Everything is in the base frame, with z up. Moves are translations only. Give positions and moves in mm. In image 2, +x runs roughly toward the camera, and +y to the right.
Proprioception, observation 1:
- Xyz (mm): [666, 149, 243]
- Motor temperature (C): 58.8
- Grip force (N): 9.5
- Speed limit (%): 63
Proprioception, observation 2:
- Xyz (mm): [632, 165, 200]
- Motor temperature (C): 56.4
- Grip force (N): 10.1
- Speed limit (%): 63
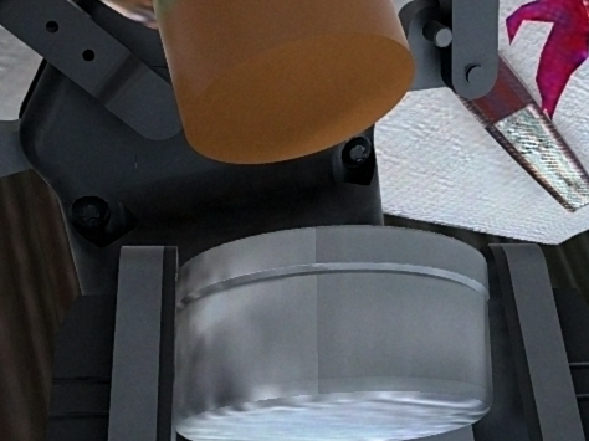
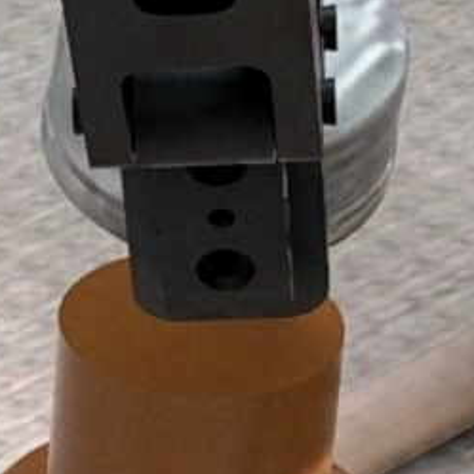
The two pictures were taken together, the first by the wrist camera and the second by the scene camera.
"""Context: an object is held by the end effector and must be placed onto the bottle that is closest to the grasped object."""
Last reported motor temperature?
56.4 C

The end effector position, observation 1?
[666, 149, 243]

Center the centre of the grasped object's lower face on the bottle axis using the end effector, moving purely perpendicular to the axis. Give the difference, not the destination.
[-4, 0, 0]
